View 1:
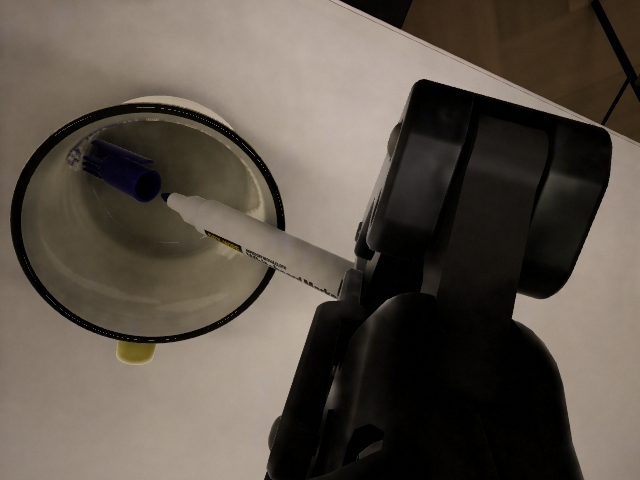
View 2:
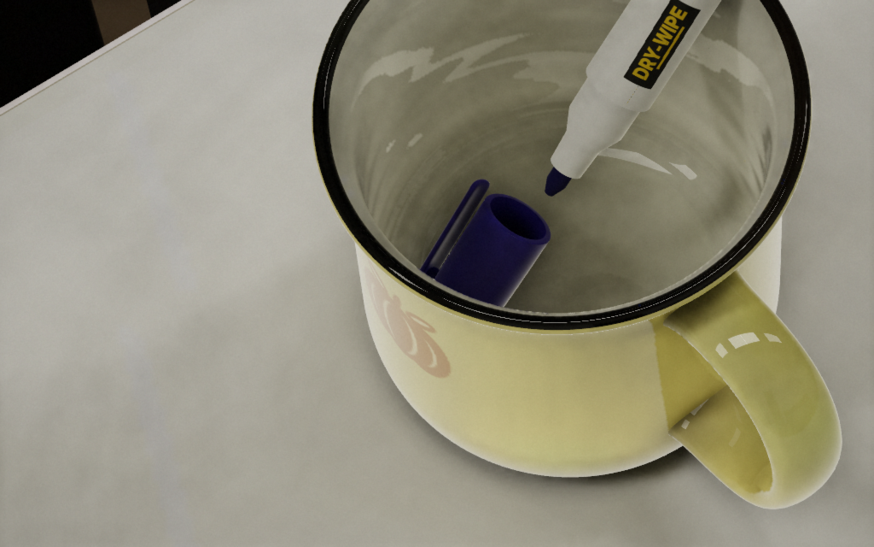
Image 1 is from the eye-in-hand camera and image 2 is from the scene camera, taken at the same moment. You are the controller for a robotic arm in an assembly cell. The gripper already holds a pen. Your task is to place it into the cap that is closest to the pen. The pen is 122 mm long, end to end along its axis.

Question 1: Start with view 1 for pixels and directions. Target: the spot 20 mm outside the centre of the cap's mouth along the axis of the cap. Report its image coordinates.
(178, 200)
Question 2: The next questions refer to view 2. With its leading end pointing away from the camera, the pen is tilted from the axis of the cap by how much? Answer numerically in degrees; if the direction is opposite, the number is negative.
0
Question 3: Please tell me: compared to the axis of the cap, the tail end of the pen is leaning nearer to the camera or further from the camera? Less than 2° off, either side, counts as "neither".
neither
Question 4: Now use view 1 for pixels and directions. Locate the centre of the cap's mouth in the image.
(147, 186)
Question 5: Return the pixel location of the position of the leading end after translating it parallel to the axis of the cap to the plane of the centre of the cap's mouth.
(150, 189)
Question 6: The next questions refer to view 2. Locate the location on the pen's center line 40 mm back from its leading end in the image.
(647, 42)
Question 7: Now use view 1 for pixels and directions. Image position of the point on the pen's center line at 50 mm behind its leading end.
(245, 234)
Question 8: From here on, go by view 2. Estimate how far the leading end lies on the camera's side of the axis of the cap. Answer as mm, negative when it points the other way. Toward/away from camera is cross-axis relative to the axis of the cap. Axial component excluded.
-1.1
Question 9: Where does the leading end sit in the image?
(547, 195)
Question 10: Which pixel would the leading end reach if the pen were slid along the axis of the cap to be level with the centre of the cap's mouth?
(529, 222)
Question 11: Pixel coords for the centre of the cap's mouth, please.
(518, 218)
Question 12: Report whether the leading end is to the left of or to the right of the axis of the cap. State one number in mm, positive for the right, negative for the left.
2.4
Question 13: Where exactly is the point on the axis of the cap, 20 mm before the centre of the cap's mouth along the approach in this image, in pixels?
(566, 144)
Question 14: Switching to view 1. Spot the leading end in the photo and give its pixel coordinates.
(162, 194)
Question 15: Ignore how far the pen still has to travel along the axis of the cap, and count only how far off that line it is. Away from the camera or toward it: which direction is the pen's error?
Away from the camera.
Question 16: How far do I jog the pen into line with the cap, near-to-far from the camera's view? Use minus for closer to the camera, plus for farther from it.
-2.6 mm
